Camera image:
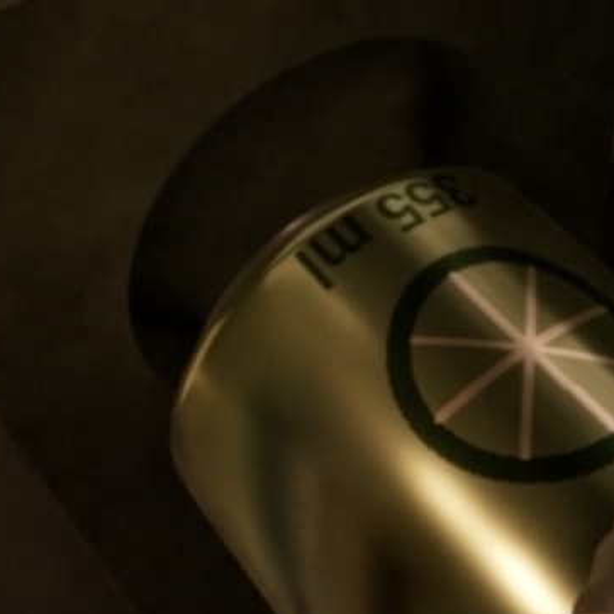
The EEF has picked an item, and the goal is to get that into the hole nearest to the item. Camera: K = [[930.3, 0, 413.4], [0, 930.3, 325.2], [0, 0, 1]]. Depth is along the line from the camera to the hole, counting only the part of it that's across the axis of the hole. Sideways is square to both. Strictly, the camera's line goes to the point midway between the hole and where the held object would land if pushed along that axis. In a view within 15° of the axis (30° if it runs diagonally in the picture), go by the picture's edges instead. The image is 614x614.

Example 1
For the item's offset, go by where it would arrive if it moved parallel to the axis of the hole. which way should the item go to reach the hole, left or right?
right
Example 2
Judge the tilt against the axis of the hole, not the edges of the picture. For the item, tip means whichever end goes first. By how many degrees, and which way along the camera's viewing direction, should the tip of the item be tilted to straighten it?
7° away from the camera
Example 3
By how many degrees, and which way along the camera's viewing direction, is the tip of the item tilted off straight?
7° toward the camera
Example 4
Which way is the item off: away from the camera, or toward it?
away
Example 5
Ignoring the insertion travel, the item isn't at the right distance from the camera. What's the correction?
Bring it closer to the camera.
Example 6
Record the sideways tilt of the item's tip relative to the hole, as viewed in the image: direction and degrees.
Left, 3°
